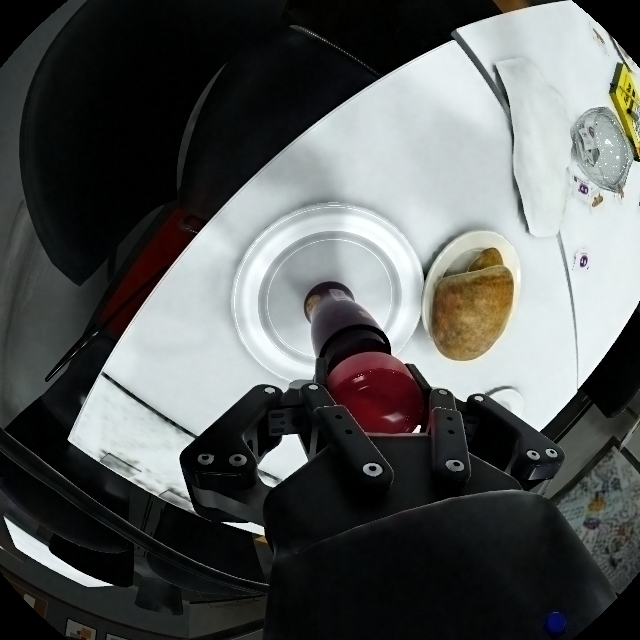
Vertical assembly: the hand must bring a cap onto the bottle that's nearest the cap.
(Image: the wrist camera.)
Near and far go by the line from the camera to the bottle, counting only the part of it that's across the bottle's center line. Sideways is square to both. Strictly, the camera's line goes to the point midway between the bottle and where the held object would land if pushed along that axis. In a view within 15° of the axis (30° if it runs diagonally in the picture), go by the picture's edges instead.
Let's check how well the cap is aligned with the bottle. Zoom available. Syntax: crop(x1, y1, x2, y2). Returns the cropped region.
crop(290, 310, 450, 470)
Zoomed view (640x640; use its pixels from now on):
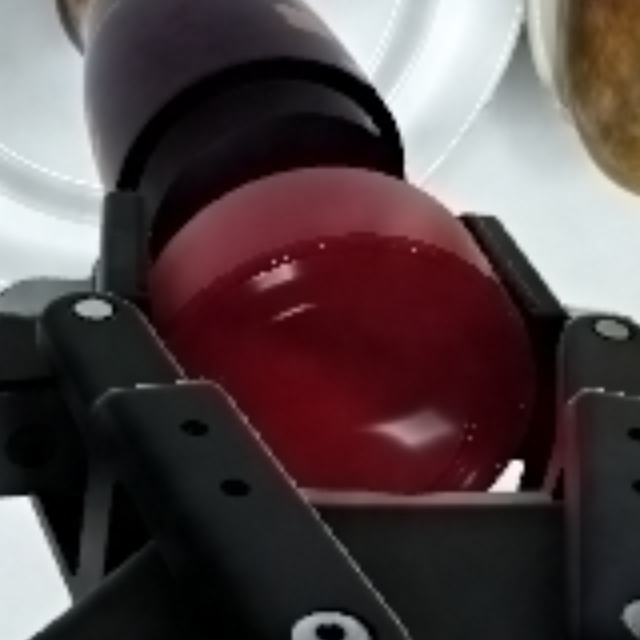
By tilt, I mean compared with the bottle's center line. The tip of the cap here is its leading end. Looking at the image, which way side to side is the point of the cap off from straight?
Right
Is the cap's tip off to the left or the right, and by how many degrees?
The right, 5°
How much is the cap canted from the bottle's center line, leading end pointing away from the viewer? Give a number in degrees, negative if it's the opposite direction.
12
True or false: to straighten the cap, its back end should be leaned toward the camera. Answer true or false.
false
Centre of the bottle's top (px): (283, 233)
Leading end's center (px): (316, 332)
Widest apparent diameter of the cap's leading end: 361 px
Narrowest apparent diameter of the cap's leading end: 302 px
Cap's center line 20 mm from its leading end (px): (338, 415)
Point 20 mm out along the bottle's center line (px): (322, 312)
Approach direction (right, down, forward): [-0.16, -0.41, 0.90]
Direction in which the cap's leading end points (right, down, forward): [0.02, -0.27, 0.96]
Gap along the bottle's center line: 24 mm
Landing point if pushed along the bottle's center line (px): (270, 236)
